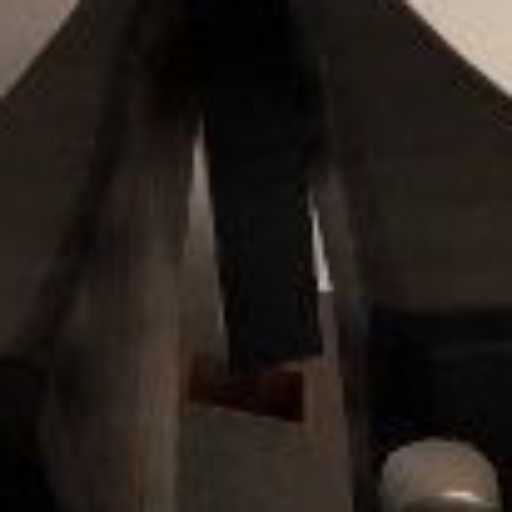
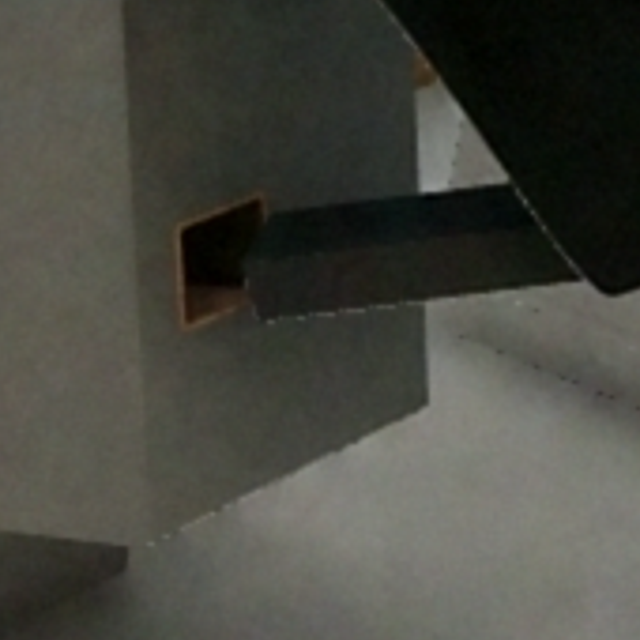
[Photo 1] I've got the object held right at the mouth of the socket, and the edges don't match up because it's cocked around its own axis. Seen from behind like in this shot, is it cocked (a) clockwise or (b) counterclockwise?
b

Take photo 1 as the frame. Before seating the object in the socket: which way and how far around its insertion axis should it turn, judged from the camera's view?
clockwise 13°

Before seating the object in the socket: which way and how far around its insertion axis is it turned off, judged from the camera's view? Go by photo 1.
counterclockwise 13°

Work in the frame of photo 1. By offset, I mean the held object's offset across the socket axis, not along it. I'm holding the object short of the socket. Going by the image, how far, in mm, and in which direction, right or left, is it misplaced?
2 mm, right

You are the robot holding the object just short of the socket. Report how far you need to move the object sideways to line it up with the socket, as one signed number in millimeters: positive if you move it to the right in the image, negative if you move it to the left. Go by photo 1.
-2 mm

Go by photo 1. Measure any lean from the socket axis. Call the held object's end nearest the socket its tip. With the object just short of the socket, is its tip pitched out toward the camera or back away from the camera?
Back away from the camera

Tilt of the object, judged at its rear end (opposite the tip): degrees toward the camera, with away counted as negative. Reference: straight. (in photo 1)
10°

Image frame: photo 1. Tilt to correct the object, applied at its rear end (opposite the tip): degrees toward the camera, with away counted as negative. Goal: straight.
-10°

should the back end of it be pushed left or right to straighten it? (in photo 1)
right

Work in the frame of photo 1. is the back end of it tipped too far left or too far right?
left

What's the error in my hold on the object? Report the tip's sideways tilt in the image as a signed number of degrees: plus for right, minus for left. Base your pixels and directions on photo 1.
14°
